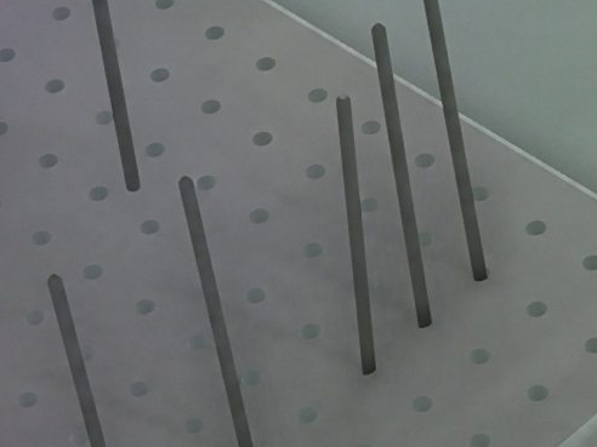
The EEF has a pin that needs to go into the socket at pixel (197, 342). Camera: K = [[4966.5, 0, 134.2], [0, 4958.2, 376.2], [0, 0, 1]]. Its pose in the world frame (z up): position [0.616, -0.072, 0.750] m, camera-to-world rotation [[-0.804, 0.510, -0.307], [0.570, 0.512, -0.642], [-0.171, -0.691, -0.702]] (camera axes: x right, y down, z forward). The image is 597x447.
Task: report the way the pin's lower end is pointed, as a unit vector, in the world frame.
[-0.08, -0.23, -0.97]
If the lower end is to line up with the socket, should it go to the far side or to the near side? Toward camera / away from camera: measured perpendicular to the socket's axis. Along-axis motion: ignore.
Far side
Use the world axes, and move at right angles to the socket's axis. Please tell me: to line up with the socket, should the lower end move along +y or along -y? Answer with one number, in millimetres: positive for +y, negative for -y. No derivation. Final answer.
-4.0
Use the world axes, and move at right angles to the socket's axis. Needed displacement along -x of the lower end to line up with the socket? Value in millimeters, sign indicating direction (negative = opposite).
5.6
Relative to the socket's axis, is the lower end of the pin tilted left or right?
Left
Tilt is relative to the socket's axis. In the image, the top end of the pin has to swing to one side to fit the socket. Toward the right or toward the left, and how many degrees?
Toward the left, 2°
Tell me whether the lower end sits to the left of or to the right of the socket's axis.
Left
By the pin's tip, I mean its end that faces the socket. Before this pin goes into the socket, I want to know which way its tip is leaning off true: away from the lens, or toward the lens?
Away from the lens
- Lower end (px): (133, 188)
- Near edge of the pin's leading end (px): (135, 194)
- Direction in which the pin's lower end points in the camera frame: [0.10, 0.51, 0.86]
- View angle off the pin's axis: 33°
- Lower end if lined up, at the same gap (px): (152, 148)
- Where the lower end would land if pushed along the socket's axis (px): (180, 382)
